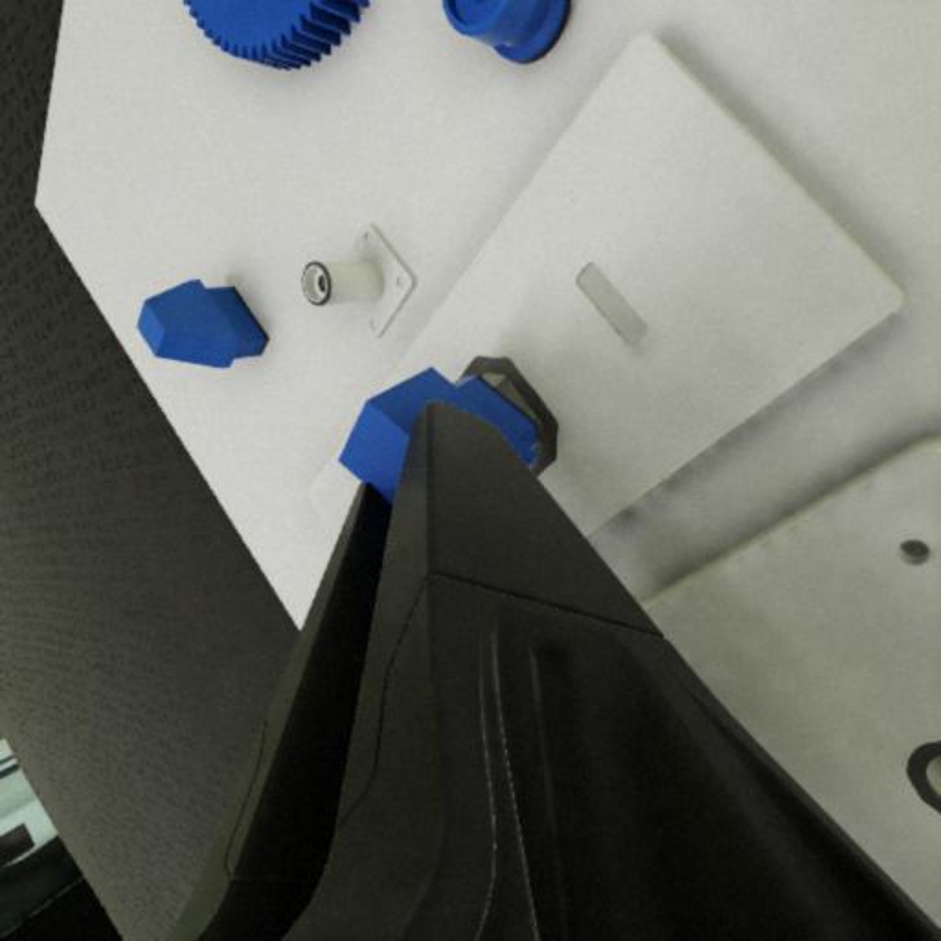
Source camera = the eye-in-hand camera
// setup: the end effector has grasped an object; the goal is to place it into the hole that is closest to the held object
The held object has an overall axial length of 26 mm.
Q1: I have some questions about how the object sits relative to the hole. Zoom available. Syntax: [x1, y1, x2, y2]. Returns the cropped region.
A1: [380, 250, 640, 510]
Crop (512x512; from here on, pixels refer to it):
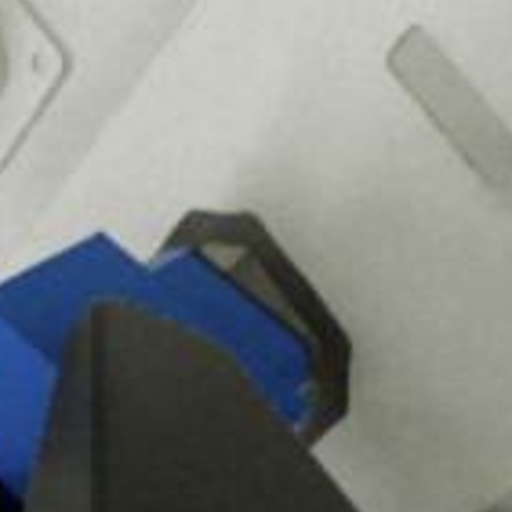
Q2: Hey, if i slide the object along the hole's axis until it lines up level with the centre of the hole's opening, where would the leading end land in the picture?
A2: [277, 311]
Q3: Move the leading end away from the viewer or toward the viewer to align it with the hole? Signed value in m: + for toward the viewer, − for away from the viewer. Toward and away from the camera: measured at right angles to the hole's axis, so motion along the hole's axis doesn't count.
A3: -0.0034
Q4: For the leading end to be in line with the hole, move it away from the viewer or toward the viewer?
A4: away
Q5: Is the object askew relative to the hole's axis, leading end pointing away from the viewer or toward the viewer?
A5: away
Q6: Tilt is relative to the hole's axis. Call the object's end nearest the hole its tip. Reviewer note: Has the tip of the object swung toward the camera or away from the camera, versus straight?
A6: The tip has swung 4° away from the camera.
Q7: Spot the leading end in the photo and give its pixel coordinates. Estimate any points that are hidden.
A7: [229, 327]
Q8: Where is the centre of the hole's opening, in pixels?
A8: [249, 329]
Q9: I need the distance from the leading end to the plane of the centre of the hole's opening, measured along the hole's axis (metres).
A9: 0.0075 m
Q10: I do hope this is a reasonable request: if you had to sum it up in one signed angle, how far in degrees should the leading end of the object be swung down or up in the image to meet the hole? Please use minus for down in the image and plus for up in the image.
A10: -10°
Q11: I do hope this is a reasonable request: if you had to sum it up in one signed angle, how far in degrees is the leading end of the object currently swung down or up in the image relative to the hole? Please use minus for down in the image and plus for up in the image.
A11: +10°
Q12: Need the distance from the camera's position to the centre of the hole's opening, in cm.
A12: 11.2 cm
